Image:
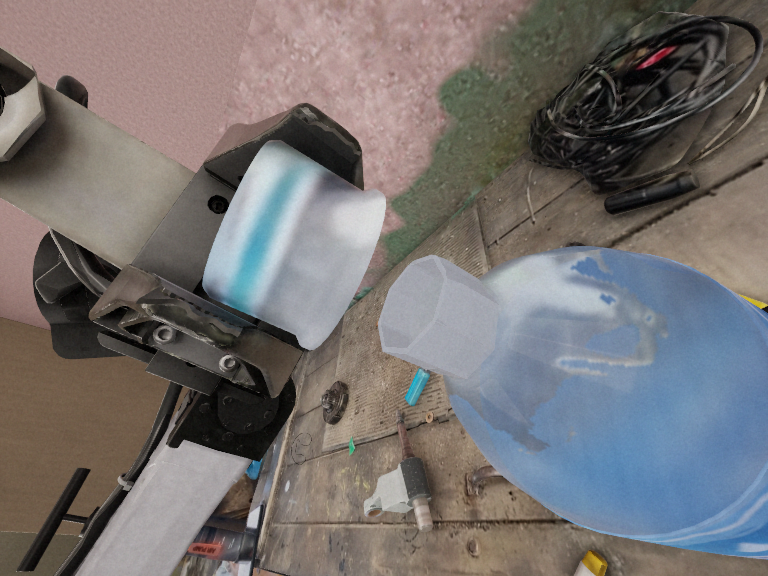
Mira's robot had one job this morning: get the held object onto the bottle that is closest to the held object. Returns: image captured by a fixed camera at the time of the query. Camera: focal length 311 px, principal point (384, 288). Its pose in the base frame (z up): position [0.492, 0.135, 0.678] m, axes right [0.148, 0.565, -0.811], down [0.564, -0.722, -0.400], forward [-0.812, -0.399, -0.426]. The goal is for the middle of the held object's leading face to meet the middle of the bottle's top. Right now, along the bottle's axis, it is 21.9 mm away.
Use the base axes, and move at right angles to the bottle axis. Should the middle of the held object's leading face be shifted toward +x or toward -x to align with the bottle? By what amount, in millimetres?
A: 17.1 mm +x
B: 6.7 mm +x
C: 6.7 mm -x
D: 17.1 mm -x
C
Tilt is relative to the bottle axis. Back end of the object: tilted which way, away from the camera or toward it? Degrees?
Away from the camera, 4.6°
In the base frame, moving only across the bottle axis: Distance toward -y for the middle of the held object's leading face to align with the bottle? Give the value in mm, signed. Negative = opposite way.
3.7
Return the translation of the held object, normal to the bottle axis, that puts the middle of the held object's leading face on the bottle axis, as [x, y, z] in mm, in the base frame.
[-6.7, -3.7, 0.0]
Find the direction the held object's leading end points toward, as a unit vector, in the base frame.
[0.06, 0.06, -1.00]
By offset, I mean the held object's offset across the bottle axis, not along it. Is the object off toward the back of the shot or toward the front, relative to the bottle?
Toward the front
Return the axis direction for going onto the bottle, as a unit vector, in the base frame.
[0.00, 0.00, -1.00]
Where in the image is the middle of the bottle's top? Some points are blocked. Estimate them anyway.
(407, 303)
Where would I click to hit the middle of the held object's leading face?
(341, 269)
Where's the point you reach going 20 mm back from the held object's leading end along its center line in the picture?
(242, 224)
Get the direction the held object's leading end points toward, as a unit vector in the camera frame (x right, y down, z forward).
[0.85, 0.39, 0.35]
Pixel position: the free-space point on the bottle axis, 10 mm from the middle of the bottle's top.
(375, 287)
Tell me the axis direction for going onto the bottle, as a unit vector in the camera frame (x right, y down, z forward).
[0.81, 0.40, 0.43]
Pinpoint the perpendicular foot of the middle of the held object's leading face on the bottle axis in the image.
(332, 266)
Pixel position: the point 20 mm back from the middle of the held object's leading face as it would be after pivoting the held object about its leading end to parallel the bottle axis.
(243, 221)
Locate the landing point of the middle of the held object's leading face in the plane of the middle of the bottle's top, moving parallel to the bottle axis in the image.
(423, 309)
